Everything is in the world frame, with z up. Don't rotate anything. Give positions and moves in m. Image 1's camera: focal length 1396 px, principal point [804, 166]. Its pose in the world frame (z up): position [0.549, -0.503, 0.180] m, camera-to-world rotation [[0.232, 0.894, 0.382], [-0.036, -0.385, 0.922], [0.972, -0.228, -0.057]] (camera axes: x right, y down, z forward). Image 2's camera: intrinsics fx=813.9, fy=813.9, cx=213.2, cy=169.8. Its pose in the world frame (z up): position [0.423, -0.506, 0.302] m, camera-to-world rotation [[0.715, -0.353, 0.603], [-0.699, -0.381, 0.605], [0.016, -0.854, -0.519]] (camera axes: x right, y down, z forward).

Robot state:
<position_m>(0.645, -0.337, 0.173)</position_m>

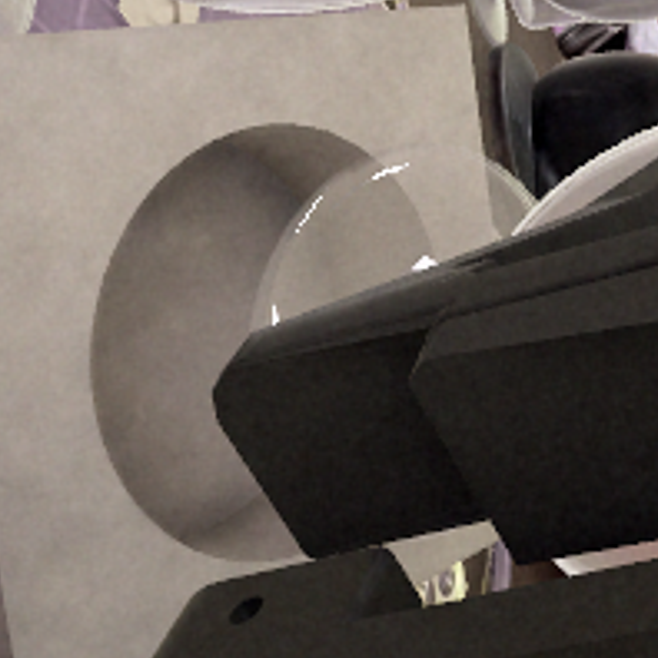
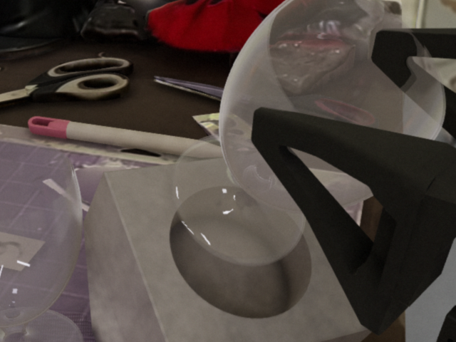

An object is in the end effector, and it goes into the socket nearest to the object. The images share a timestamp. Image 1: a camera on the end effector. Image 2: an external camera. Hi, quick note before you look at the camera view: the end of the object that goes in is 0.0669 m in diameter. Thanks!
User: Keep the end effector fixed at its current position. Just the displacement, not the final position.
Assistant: (0.000, 0.000, 0.000)
